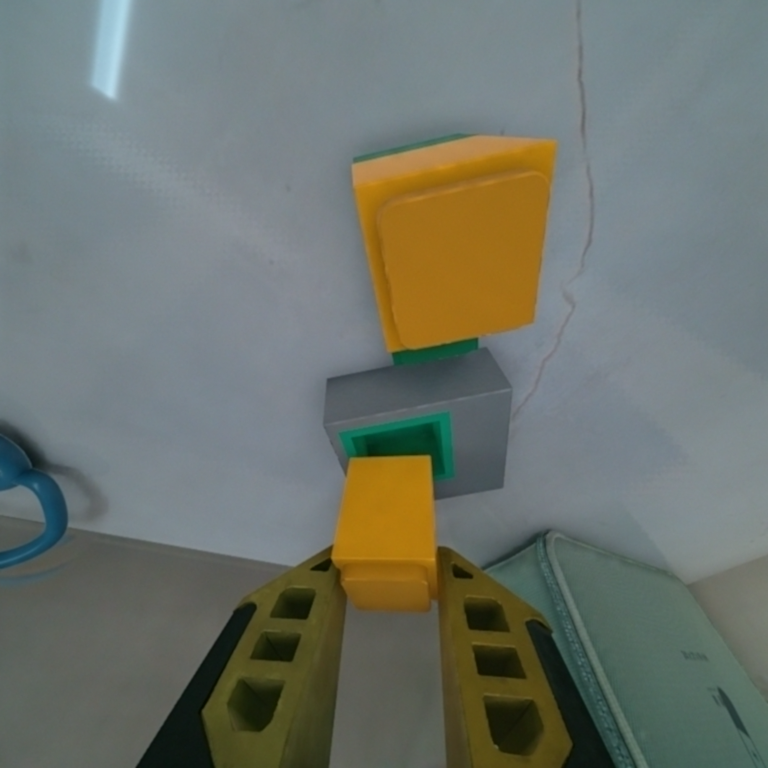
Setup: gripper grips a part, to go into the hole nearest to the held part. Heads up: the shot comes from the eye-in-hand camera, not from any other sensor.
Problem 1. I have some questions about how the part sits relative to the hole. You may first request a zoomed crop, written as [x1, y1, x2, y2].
[220, 310, 500, 590]
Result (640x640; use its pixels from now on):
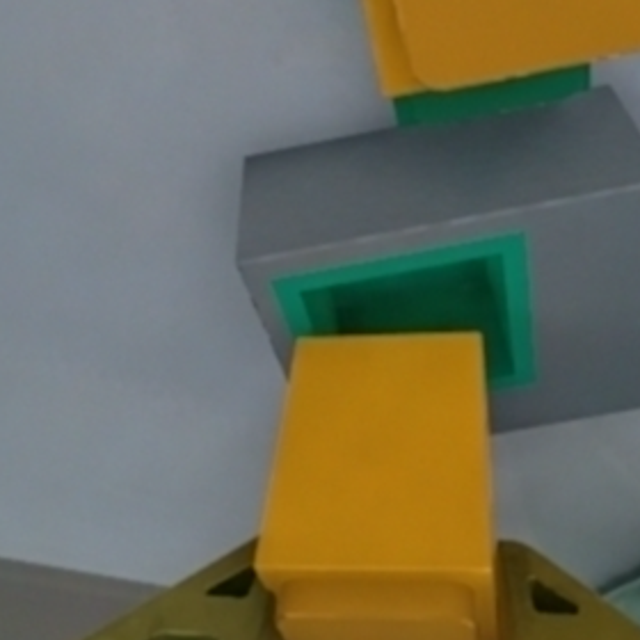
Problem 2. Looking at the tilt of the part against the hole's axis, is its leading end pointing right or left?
right
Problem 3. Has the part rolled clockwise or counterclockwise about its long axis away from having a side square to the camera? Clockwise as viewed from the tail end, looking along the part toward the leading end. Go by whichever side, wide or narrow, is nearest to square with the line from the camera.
counterclockwise
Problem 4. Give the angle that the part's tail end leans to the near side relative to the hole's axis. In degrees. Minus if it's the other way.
1
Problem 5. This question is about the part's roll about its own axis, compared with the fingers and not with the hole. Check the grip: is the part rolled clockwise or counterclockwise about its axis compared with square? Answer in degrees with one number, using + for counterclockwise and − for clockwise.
5
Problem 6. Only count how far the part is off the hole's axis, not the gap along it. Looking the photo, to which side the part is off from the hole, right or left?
Left
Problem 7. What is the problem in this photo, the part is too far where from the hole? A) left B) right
A
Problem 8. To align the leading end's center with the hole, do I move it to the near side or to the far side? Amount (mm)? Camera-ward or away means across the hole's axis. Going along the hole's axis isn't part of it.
6.2 mm to the near side
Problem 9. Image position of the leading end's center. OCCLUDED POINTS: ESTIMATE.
[398, 390]
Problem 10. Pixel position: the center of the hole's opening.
[415, 336]
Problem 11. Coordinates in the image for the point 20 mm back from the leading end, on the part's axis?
[392, 494]
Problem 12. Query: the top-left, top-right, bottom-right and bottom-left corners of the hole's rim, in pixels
[298, 291], [502, 252], [515, 374], [341, 406]
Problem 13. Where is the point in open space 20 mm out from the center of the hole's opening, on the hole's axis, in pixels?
[430, 432]
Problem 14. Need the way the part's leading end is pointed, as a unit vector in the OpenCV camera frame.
[0.07, -0.62, 0.78]
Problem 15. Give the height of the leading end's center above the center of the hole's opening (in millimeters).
6.8
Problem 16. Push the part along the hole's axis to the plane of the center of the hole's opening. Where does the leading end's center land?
[394, 359]
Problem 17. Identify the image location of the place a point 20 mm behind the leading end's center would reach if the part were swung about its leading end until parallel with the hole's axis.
[411, 494]
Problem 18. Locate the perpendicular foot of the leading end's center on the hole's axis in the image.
[419, 366]
